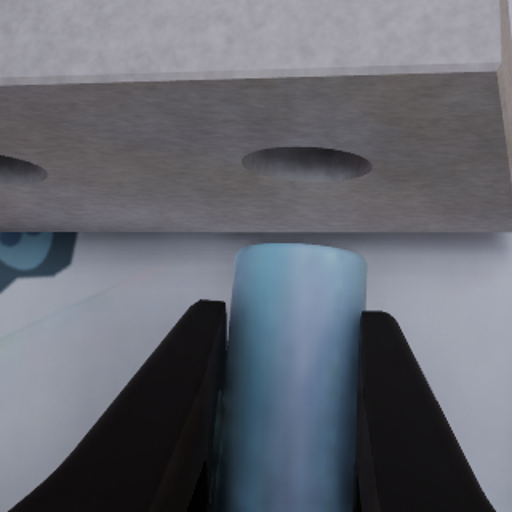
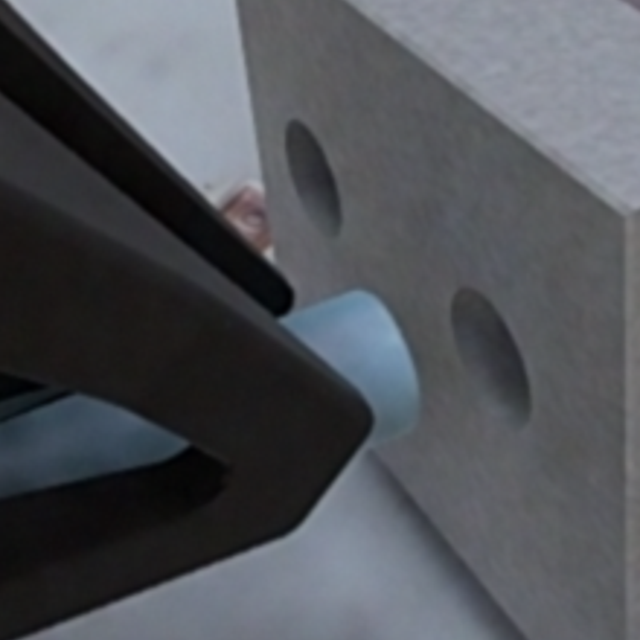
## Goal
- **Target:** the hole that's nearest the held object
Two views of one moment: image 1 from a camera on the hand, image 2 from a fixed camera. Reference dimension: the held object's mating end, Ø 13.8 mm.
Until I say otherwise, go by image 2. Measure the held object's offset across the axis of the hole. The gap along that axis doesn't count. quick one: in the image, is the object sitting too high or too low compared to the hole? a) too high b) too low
a

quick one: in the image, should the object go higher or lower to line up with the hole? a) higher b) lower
b

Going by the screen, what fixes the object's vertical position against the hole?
Bring it lower

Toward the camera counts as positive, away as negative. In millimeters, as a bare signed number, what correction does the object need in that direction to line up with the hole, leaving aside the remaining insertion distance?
-4.8
